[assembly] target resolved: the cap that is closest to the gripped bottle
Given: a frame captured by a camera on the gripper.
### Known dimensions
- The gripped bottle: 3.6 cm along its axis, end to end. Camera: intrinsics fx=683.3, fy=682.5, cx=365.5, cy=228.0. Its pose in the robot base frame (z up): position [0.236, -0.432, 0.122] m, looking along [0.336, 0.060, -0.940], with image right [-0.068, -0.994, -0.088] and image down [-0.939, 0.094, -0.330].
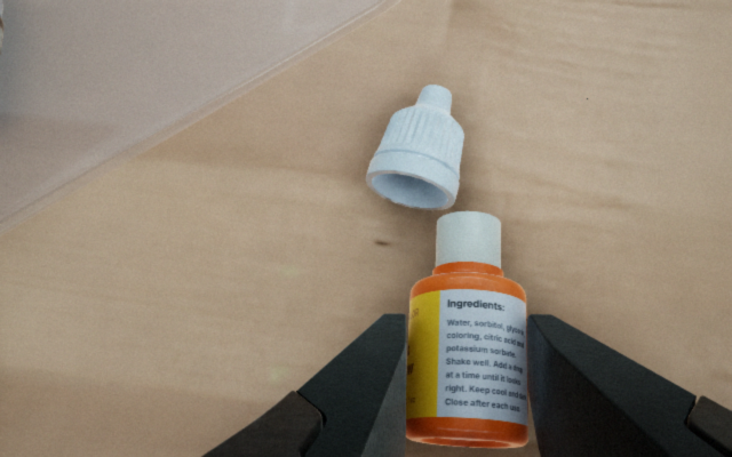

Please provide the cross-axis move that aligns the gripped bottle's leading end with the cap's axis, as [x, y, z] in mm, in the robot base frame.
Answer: [4.1, 11.4, -6.3]

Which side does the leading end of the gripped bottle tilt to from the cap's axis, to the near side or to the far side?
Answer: Far side

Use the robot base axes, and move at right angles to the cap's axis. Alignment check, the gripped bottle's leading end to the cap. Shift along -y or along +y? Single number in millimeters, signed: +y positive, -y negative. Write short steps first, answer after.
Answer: Move right ≈ -11.5 mm, along [-0.34, -0.94, -0.08]
Move to the far side ≈ 7.3 mm, along [0.03, 0.08, -1.00]
y: -11.5 × -0.94 + 7.3 × 0.08 = 11.4 mm
So: 11.4

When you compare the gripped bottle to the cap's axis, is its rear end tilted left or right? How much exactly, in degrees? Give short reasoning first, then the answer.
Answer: Leading end at (468, 223)
30 mm back along its center line: (466, 402)
If it were straight, that would be at (425, 396)
The difference has a component of 40.0 px right
At about 6.47 px/mm, that's 40.0 / 6.47 = 6.2 mm
Its rear end leans asin(6.2 / 30) = 12° that way, so its leading end points left
So: 12° right

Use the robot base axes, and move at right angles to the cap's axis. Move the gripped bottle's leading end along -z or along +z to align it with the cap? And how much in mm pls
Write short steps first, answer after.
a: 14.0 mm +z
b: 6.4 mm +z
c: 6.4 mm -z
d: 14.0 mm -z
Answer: Move right ≈ -11.5 mm, along [-0.34, -0.94, -0.08]
Move to the far side ≈ 7.3 mm, along [0.03, 0.08, -1.00]
z: -11.5 × -0.08 + 7.3 × -1.0 = -6.4 mm
So: c

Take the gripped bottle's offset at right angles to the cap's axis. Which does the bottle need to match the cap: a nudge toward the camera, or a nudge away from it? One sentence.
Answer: It needs a nudge away from the camera.

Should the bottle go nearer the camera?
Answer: No

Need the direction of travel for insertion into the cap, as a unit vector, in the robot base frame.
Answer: [0.94, -0.34, 0.00]
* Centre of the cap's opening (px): (409, 191)
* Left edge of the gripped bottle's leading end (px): (436, 221)
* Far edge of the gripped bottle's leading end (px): (464, 234)
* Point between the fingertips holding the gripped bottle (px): (465, 346)
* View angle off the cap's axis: 69°
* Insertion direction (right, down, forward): [0.27, -0.92, 0.30]
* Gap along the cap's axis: 5.8 mm
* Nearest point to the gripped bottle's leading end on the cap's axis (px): (401, 220)
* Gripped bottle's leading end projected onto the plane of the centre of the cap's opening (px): (476, 192)
